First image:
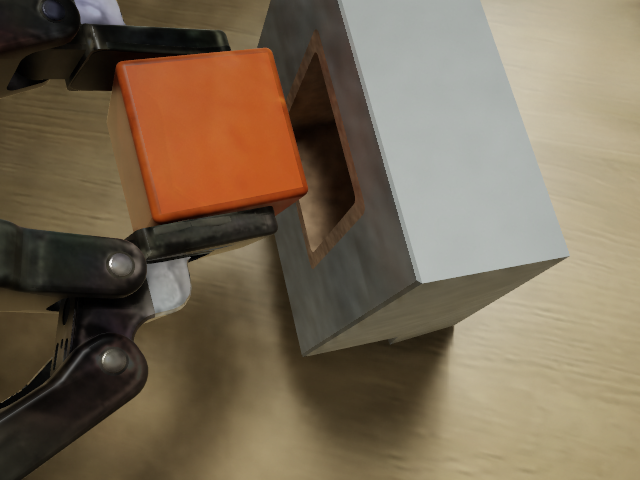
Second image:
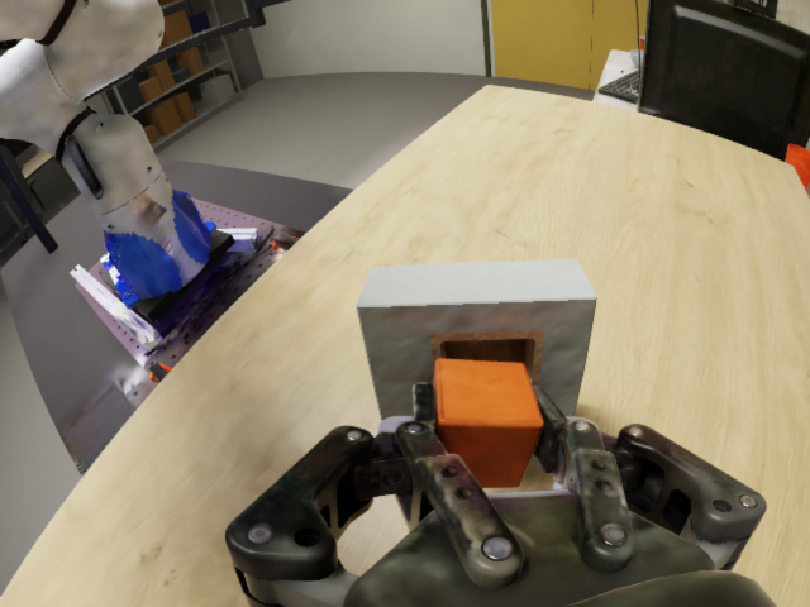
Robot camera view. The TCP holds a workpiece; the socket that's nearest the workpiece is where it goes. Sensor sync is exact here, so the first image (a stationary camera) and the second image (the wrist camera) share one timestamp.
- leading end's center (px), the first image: (270, 142)
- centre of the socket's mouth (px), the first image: (313, 159)
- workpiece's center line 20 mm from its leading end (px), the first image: (200, 153)
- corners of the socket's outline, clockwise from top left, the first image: (316, 48), (356, 200), (311, 253), (281, 128)
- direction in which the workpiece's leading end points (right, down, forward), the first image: [0.90, -0.20, 0.39]
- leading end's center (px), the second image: (474, 393)
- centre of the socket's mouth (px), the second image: (487, 376)
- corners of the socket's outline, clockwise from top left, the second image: (440, 341), (535, 338), (528, 405), (445, 408)
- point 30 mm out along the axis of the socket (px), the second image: (490, 423)
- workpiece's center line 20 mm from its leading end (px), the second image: (478, 424)
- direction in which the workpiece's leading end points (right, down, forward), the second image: [0.04, -0.48, 0.88]
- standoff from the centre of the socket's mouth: 11.2 mm
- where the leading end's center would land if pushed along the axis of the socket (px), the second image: (474, 377)
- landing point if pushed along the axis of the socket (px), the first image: (308, 139)
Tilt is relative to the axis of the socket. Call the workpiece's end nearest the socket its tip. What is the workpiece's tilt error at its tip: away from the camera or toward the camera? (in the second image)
The tip is off by 3° away from the camera.
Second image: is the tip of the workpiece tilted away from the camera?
yes
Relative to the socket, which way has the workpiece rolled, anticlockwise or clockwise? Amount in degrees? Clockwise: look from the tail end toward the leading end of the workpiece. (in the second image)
10 deg clockwise
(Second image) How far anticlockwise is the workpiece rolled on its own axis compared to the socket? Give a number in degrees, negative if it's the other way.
-10
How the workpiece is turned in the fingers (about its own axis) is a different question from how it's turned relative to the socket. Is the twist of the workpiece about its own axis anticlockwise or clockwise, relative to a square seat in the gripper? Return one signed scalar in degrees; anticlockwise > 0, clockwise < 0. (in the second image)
-1
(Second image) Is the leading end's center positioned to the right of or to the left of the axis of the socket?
left
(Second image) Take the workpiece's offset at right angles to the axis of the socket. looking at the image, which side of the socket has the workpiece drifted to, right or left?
left
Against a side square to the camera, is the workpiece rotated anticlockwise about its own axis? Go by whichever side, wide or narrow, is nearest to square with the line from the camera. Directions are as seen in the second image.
no
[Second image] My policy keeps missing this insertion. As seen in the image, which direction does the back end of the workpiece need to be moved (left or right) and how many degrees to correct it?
Left, 5 degrees
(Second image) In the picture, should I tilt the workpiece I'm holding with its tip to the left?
No
